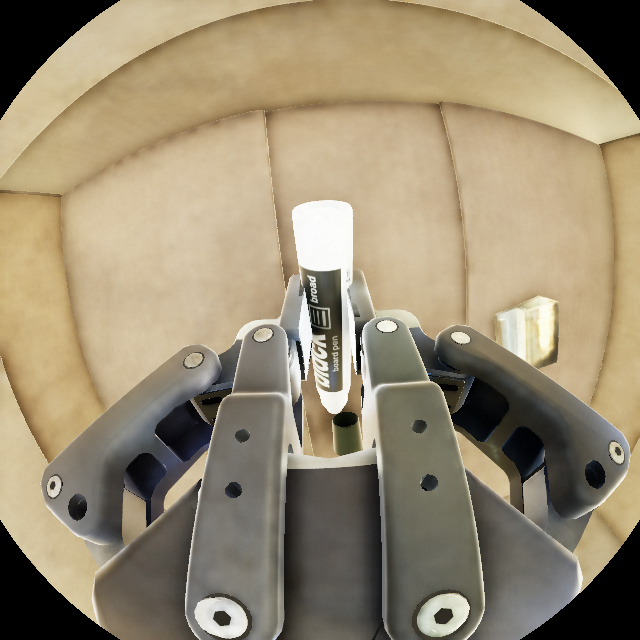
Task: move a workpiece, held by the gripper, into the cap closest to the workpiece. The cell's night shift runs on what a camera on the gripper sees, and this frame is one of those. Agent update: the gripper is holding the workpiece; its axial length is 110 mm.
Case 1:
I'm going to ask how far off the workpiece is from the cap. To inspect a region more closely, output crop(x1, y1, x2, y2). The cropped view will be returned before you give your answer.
crop(290, 320, 420, 450)
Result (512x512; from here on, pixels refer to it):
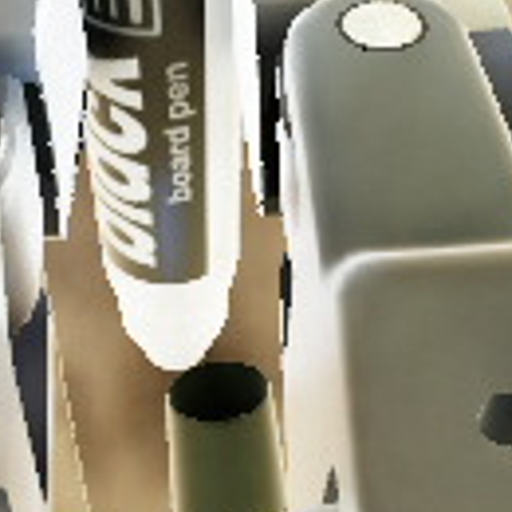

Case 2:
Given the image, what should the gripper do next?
Tilt the workpiece's tail end 3° to the left and 25° further from the camera, pivoting on its leading end. Shift the workpiece 5 mm to the right and 3 mm nearer to the camera. Then push it straight in.
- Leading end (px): [175, 346]
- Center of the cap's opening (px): [218, 391]
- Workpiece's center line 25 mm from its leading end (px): [170, 245]
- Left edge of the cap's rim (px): [168, 398]
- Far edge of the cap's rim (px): [214, 363]
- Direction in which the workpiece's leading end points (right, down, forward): [0.07, 0.77, 0.63]
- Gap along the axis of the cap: 7 mm
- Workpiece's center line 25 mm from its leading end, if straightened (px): [155, 195]
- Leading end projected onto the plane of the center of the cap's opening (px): [180, 383]
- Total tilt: 25°
